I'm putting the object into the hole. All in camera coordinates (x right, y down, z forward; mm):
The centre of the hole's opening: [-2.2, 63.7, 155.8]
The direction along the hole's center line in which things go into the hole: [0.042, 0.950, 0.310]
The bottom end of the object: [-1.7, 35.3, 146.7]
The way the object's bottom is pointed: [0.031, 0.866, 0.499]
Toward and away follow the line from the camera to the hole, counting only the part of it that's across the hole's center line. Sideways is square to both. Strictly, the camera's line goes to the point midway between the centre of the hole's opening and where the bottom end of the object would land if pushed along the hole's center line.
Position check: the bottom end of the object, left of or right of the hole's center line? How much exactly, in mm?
Right, 1.7 mm

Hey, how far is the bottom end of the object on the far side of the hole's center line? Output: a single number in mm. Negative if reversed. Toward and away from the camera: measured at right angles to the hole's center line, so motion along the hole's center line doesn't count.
+0.2

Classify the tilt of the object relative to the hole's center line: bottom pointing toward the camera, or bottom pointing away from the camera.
Away
